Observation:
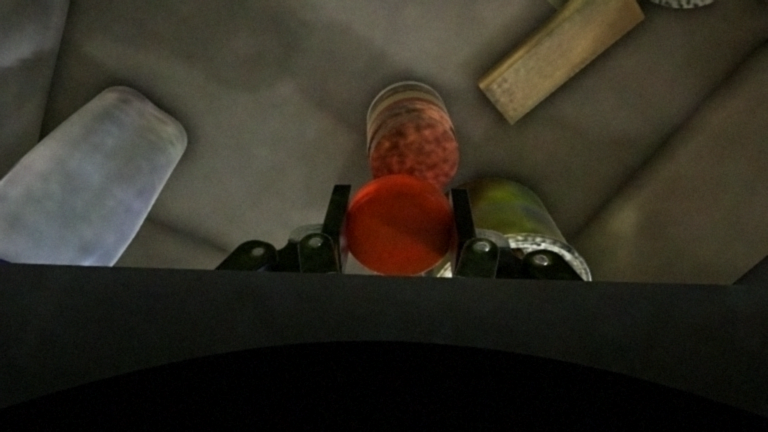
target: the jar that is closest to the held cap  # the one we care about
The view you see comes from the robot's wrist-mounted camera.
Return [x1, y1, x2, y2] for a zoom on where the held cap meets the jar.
[210, 50, 460, 300]
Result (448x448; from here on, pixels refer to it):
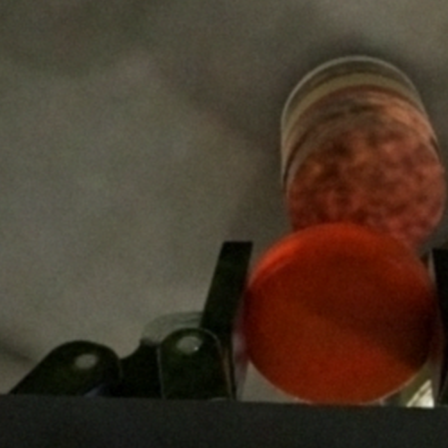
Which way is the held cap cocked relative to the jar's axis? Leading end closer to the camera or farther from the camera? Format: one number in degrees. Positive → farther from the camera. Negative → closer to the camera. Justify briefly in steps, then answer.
Leading end at (339, 307)
10 mm back along its center line: (338, 332)
If it were straight, that would be at (344, 333)
The difference has a component of 1.9 px closer to the camera
At about 3.69 px/mm, that's 1.9 / 3.69 = 0.5 mm
Its back end leans asin(0.5 / 10) = 3° that way, so its leading end points farther from the camera
Final answer: +3
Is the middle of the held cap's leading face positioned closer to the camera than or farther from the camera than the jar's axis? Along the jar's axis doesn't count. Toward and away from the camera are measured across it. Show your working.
Leading end at (339, 307), jar at (366, 201)
Gap along the axis ≈ 30.5 mm
Pushed straight on, it lands at (327, 238)
Its miss has a component of 27.8 px farther from the camera
Scale that way ≈ 3.45 px/mm
Offset = 27.8 / 3.45 = 8.1 mm
Final answer: farther
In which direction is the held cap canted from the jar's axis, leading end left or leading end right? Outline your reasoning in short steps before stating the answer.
Leading end at (339, 307)
10 mm back along its center line: (338, 332)
If it were straight, that would be at (344, 333)
The difference has a component of 6.0 px left
At about 4.63 px/mm, that's 6.0 / 4.63 = 1.3 mm
Its back end leans asin(1.3 / 10) = 7° that way, so its leading end points right
Final answer: right
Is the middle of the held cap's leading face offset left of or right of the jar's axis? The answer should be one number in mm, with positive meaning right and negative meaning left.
-11.7
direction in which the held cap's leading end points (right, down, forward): [0.06, -0.54, 0.84]
